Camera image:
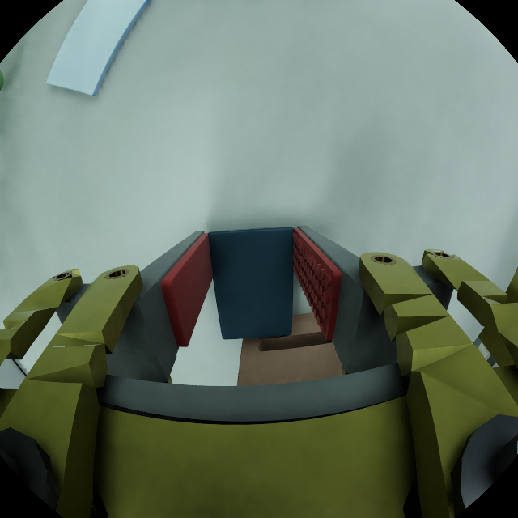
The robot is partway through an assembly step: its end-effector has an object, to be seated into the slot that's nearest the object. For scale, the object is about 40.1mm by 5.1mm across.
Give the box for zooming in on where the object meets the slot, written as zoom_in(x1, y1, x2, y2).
zoom_in(140, 120, 400, 380)
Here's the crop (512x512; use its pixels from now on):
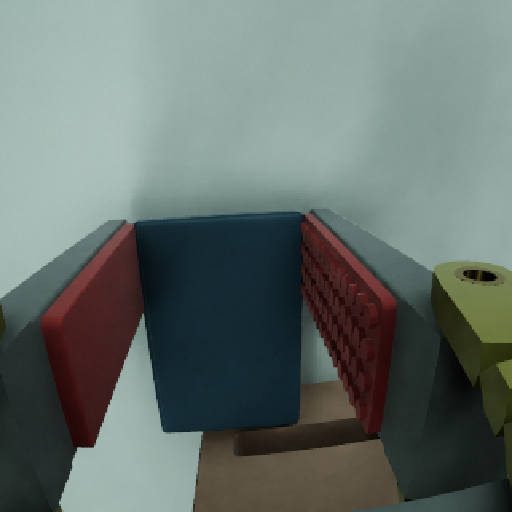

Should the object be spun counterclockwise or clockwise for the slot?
Clockwise

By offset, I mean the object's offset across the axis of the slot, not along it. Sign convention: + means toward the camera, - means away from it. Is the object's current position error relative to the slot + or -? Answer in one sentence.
The error is -.

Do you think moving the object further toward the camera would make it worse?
No

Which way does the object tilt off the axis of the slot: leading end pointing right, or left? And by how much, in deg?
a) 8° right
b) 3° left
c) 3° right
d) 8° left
d

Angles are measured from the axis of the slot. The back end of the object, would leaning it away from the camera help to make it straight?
No

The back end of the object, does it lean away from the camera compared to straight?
Yes

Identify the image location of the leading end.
(230, 426)

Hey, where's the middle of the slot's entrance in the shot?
(310, 436)

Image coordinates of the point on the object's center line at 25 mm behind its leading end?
(226, 353)

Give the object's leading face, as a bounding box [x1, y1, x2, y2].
[162, 414, 299, 435]

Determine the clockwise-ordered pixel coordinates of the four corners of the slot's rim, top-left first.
(234, 432), (383, 412), (391, 436), (233, 457)

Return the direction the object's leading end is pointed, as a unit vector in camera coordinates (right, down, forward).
[0.05, 0.94, 0.34]

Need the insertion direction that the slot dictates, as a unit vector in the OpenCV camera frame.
[0.18, 0.88, 0.45]

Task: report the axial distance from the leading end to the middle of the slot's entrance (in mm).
3.2

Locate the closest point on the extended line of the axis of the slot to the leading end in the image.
(310, 429)
